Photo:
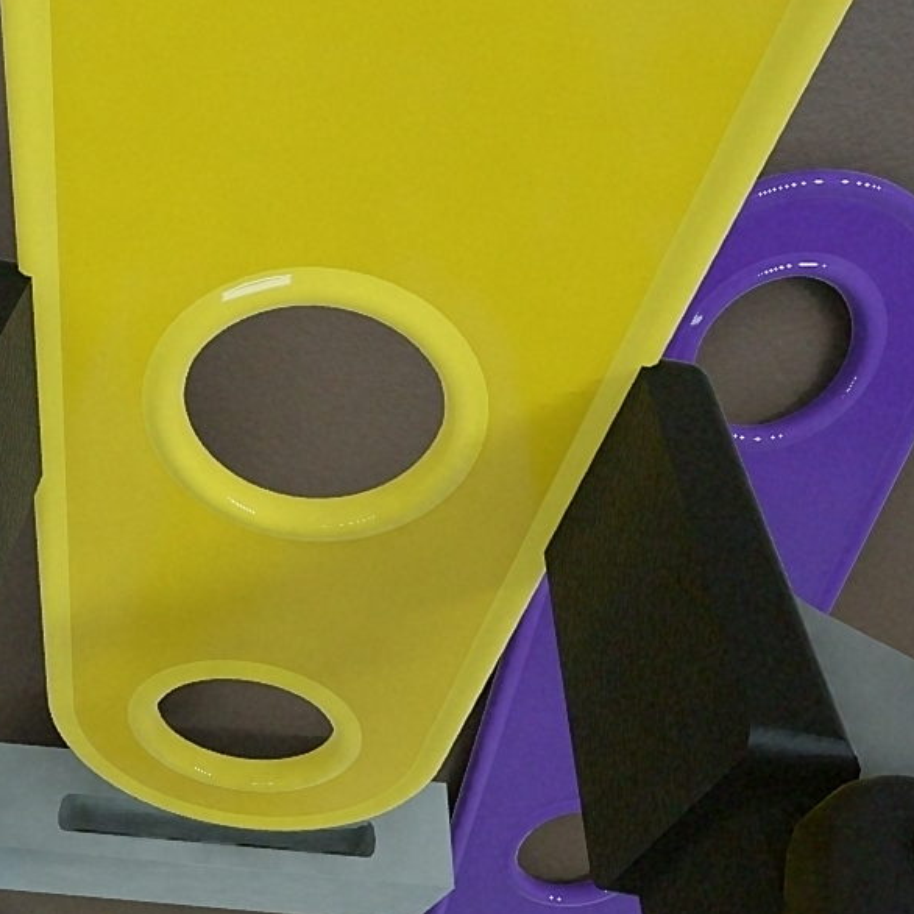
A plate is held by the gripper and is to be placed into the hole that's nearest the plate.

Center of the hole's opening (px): x=217, y=825
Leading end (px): x=224, y=814
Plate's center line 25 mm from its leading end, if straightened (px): x=239, y=757
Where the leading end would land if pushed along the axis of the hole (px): x=218, y=840

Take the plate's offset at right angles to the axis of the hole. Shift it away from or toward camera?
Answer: Away

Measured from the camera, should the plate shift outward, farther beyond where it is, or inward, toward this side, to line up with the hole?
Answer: Outward

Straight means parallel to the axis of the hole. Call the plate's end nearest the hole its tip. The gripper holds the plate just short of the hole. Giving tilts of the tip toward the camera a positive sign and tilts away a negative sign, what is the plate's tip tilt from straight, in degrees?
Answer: +10°

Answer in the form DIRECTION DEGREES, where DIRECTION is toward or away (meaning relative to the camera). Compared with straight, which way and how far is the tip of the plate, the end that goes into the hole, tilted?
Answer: toward 10

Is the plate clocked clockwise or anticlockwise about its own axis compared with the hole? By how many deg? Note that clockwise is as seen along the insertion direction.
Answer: Clockwise, 5°

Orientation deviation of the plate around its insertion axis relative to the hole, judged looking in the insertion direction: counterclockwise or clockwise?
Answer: clockwise
